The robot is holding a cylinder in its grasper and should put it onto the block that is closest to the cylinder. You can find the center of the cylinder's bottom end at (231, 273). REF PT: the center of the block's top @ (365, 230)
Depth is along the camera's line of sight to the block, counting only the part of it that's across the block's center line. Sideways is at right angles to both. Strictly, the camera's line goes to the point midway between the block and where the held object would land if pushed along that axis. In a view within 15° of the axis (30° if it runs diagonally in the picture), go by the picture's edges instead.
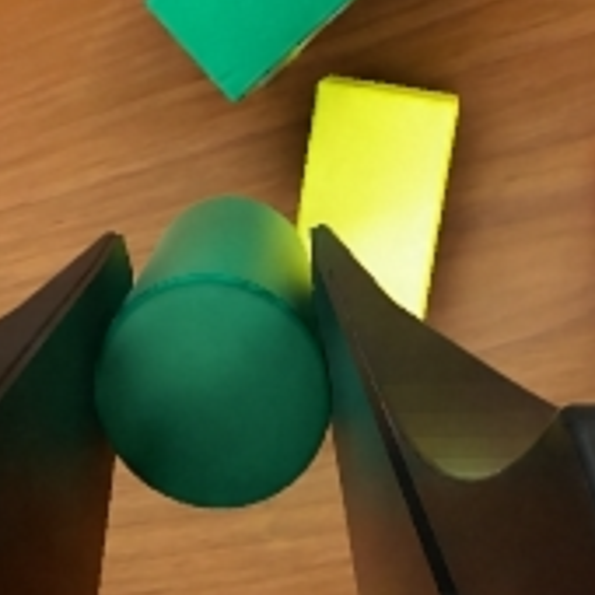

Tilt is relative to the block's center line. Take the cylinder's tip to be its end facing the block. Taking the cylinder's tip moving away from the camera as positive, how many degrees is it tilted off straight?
7.0°
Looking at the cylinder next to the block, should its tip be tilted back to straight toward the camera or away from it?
Its tip should be tilted back toward the camera.
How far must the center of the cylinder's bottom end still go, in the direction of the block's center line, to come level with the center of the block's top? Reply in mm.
Unclear at this size: roughly 17 to 39 mm. A closer look would settle it.
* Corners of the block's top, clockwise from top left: (317, 79), (460, 102), (413, 384), (277, 349)
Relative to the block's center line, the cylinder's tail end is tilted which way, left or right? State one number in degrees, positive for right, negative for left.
+8.5
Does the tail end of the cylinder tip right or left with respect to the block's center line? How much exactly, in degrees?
Right, 8.5°
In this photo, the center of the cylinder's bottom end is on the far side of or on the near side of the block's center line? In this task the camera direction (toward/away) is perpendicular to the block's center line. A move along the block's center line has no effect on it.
Far side
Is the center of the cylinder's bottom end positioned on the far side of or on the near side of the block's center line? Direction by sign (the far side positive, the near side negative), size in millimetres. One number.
+12.2
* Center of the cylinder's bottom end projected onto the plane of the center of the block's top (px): (262, 233)
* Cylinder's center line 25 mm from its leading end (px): (226, 314)
